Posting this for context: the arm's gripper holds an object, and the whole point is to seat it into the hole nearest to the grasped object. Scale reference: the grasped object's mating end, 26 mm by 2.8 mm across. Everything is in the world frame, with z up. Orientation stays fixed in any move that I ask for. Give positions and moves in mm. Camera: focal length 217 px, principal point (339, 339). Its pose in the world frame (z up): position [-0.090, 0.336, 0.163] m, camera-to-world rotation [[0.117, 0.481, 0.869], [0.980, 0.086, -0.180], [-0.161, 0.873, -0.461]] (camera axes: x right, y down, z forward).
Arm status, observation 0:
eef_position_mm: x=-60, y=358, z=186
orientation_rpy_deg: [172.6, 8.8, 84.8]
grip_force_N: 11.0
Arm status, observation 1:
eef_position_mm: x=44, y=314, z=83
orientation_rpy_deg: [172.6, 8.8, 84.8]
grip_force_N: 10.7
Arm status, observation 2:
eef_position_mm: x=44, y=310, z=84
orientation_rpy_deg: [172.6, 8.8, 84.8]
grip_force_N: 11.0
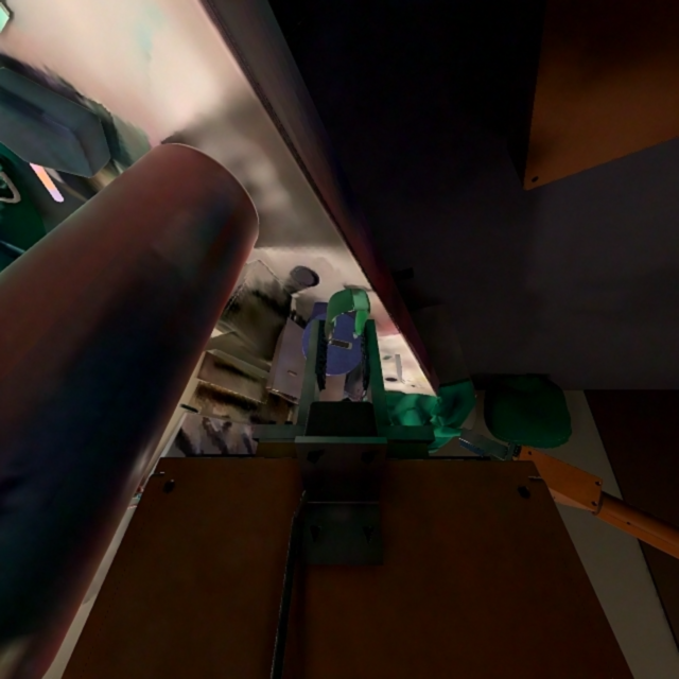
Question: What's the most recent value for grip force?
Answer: 11.0 N
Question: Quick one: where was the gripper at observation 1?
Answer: x=44, y=314, z=83
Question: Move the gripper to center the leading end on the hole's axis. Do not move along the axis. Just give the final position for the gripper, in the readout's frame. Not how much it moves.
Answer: x=43, y=306, z=84
